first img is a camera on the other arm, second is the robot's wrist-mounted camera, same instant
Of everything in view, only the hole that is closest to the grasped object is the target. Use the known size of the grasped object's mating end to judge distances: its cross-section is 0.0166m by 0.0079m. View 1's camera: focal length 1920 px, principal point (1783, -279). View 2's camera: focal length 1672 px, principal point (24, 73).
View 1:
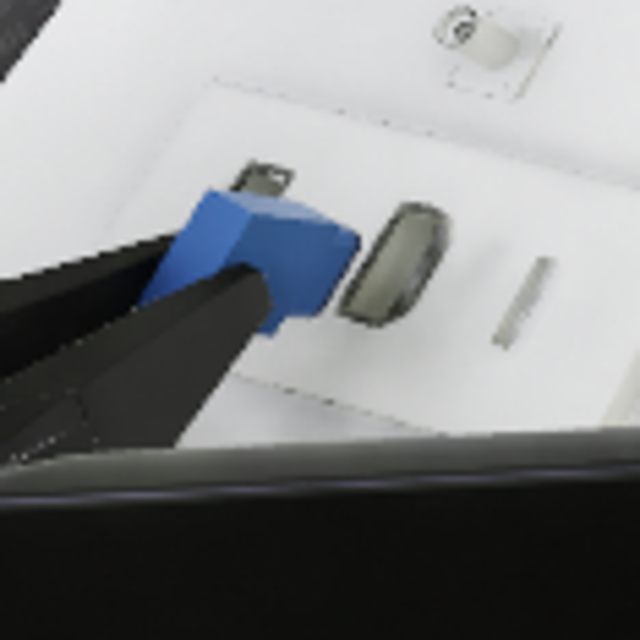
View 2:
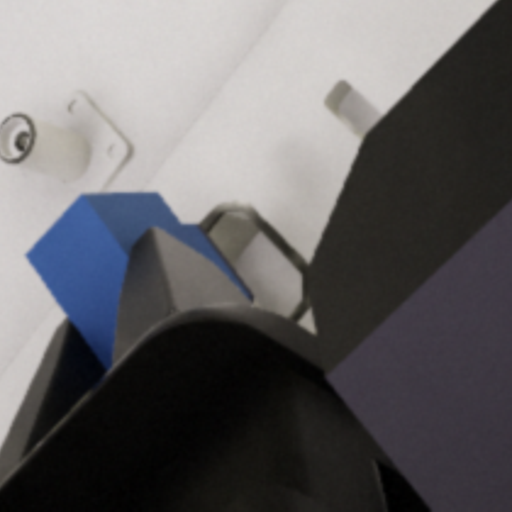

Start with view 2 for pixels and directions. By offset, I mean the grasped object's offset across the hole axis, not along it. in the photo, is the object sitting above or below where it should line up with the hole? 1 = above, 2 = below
2
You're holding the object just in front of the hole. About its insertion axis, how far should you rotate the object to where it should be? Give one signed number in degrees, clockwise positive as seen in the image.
-10°
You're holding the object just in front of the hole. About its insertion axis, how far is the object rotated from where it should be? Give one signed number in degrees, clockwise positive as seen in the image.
+10°
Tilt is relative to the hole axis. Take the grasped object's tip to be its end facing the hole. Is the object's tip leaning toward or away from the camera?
It's leaning away from the camera.
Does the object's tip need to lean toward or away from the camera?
It needs to lean toward the camera.
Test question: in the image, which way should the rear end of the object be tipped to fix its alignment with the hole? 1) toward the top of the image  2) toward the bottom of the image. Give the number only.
1
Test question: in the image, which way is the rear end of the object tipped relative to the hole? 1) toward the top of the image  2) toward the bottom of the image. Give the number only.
2
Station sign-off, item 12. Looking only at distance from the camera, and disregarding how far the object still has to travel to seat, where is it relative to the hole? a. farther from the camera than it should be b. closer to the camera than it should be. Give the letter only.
b
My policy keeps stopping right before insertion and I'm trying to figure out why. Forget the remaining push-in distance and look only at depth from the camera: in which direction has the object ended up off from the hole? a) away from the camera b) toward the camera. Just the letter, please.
b
